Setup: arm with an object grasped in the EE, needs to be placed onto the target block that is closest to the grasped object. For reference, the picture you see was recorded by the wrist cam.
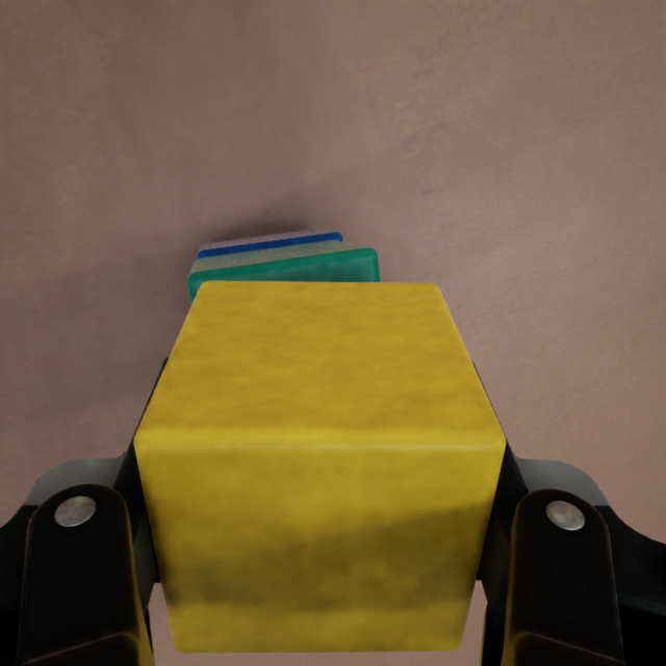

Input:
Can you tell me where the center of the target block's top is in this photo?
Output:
(298, 354)

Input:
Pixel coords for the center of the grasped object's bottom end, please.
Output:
(319, 374)

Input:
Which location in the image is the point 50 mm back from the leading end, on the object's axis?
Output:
(320, 553)

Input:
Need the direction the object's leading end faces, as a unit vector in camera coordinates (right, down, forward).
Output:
[-0.02, -0.49, 0.87]

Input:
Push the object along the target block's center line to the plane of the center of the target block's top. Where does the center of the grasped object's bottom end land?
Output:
(307, 356)

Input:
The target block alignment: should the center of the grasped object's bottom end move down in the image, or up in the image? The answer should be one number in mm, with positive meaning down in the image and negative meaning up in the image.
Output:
0

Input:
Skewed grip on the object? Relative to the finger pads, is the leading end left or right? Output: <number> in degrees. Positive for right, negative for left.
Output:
0

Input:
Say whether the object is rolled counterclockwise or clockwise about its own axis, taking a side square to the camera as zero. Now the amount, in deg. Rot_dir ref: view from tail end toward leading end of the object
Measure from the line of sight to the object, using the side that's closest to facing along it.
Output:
clockwise, 1°

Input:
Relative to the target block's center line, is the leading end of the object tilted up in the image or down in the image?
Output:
up

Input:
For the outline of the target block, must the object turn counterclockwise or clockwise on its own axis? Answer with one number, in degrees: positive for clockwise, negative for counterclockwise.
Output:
-6

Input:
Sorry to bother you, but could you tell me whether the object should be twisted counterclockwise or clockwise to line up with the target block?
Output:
Counterclockwise

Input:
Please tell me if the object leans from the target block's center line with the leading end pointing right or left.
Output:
right
